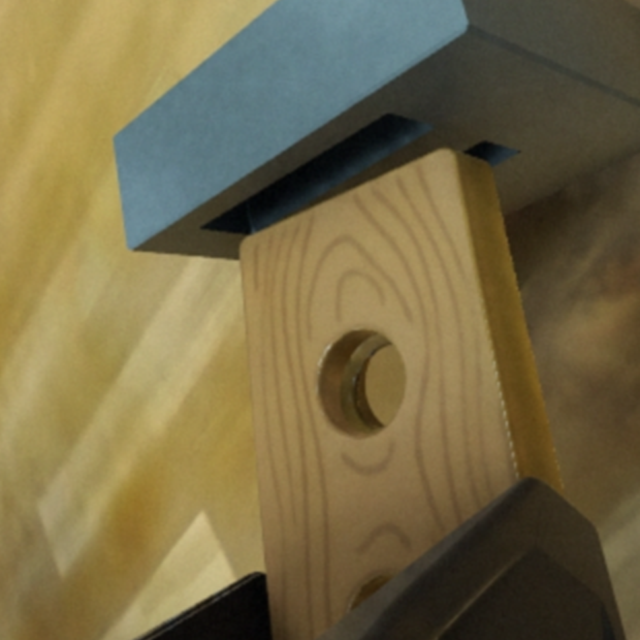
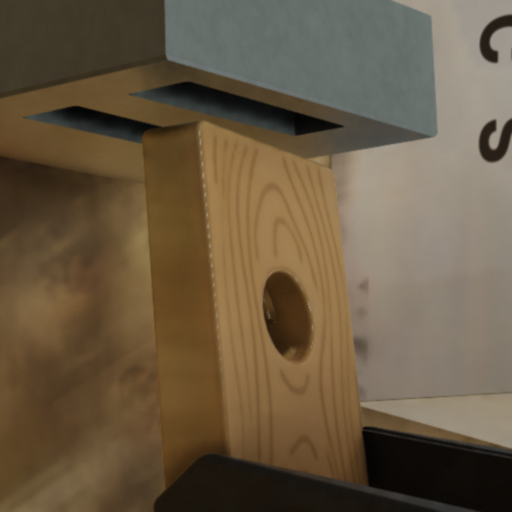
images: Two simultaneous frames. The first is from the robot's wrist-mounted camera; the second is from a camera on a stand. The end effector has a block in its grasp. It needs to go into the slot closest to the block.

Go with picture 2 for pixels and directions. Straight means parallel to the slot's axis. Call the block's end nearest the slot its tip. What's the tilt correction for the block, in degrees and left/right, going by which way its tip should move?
3° right
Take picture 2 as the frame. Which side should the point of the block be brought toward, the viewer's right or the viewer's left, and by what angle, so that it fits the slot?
The viewer's right, 3°
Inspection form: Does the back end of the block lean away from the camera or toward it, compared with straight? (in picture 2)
The back end leans 4° toward the camera.
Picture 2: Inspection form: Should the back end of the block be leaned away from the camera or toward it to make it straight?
The back end should be leaned 4° away from the camera.
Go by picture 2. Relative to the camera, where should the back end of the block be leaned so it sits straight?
Away from the camera
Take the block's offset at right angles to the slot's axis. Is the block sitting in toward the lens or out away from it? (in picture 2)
out
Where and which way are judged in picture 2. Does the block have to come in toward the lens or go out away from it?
in
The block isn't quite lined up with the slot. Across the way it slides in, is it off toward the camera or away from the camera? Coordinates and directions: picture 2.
away
